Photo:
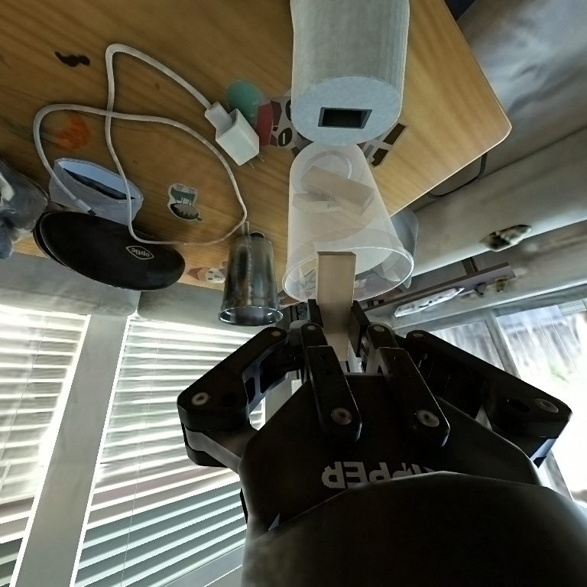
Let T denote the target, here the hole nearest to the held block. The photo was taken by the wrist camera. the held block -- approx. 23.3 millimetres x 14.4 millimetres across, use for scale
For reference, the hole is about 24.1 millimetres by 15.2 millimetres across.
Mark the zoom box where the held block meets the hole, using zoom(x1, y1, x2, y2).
zoom(210, 30, 570, 390)
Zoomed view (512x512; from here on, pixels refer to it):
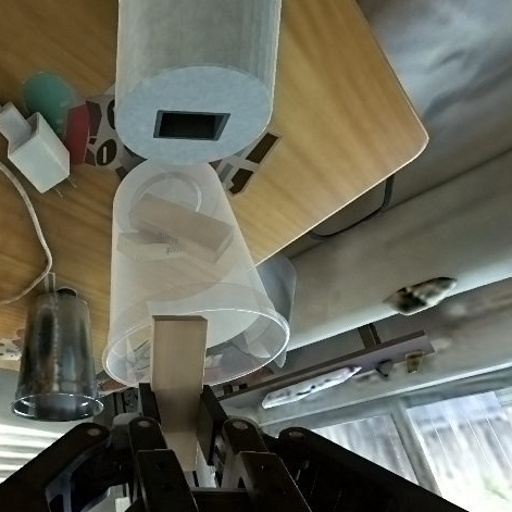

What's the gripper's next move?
Tilt the held block's back end 13 deg nearer to the camera, pivoting on its leading end. Shift the held block 1 mm to the left and 4 mm nearer to the camera. Then slide it straight in.

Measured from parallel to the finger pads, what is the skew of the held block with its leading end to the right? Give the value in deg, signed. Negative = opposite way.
-1
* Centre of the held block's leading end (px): (178, 317)
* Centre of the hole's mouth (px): (189, 126)
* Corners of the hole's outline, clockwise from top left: (162, 112), (224, 115), (213, 138), (158, 136)
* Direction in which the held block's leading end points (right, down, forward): [0.00, -0.95, -0.31]
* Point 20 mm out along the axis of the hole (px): (186, 177)
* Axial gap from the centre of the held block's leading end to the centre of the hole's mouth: 78 mm
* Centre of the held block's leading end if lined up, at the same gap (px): (177, 316)
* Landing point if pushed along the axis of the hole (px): (190, 132)
